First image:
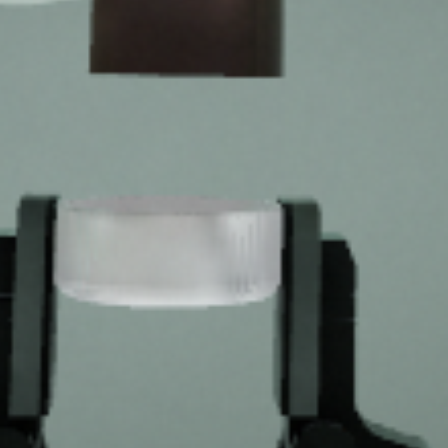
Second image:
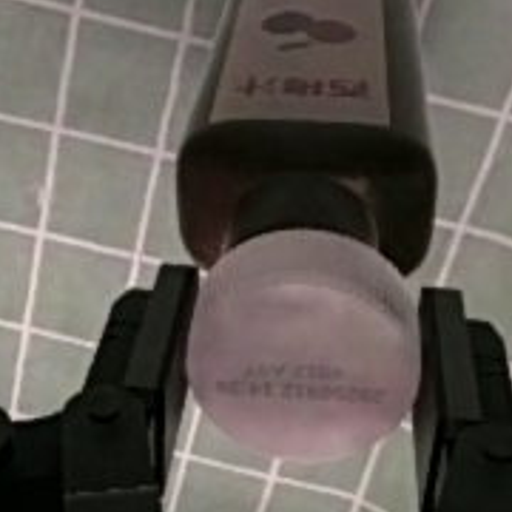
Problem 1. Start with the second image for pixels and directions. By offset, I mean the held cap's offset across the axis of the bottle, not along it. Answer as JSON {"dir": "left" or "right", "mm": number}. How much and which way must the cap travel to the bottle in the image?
{"dir": "left", "mm": 2.2}
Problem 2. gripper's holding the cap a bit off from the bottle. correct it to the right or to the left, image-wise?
to the left
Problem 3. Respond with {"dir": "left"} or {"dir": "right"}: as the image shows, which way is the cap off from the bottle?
{"dir": "right"}
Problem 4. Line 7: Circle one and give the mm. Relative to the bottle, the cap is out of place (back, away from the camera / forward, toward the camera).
Forward, toward the camera, 10.0 mm
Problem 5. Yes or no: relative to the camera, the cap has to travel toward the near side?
No
